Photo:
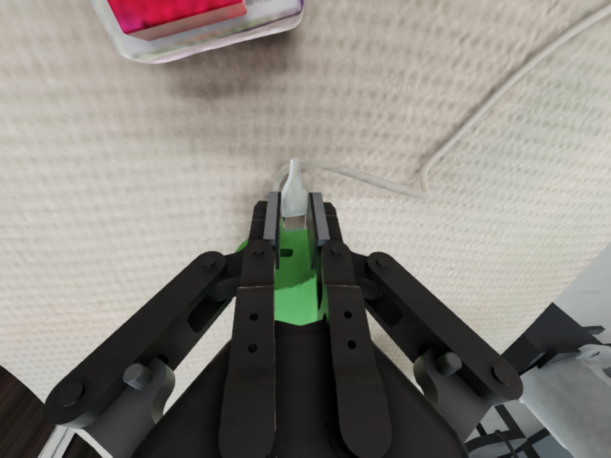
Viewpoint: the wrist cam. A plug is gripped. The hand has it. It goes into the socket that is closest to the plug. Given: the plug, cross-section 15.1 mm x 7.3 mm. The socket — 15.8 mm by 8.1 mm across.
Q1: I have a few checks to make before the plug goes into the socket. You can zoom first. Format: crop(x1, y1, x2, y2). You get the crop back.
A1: crop(220, 120, 370, 270)
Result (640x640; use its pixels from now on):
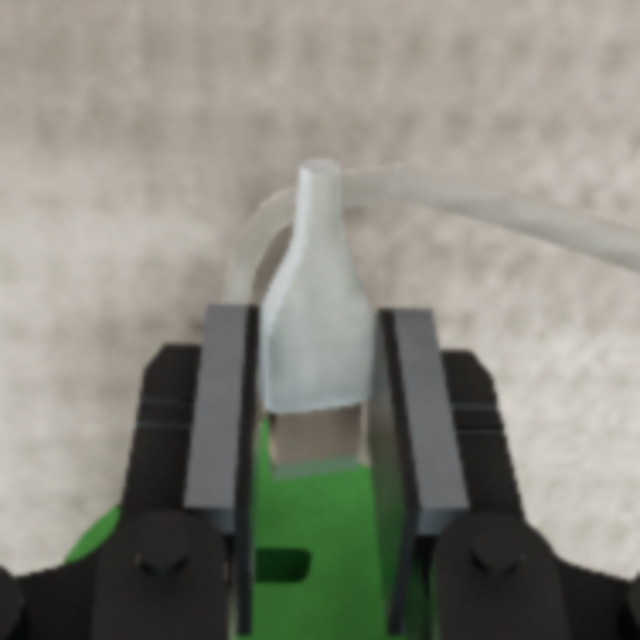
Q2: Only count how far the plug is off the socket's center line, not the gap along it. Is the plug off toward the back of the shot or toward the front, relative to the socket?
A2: Toward the back
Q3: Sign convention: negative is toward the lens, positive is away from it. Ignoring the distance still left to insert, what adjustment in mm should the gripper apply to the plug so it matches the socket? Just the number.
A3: -1.2
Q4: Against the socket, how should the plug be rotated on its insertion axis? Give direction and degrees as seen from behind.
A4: Clockwise 23.6°
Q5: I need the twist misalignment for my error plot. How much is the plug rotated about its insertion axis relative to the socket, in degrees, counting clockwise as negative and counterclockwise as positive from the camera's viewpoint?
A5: 23.6°
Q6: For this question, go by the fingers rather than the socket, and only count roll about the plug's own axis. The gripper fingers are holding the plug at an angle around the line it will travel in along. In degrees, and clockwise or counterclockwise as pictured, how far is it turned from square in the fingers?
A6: 14.4 degrees, counterclockwise
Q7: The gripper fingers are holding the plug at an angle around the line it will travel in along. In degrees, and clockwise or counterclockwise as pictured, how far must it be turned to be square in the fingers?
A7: 14.4 degrees, clockwise
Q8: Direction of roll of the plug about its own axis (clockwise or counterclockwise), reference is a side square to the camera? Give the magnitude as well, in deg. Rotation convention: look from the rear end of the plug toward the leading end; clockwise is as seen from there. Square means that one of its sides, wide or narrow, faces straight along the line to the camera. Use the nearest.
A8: Counterclockwise, 16.6 degrees
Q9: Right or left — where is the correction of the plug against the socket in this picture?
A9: Left
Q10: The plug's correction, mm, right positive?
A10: -9.7 mm
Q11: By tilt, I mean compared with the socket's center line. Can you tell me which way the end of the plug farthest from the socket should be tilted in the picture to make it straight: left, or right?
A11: Left
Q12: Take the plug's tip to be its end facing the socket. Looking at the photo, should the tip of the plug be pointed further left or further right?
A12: It should be pointed further right.
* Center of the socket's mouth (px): [257, 565]
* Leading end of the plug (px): [312, 470]
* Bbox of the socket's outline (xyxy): [202, 547, 311, 583]
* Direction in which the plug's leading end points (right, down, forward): [-0.05, 0.82, 0.57]
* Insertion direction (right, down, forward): [0.06, 0.82, 0.56]
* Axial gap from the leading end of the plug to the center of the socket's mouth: 14.8 mm
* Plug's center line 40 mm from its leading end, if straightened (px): [284, 197]
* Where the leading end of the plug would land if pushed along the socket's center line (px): [321, 551]
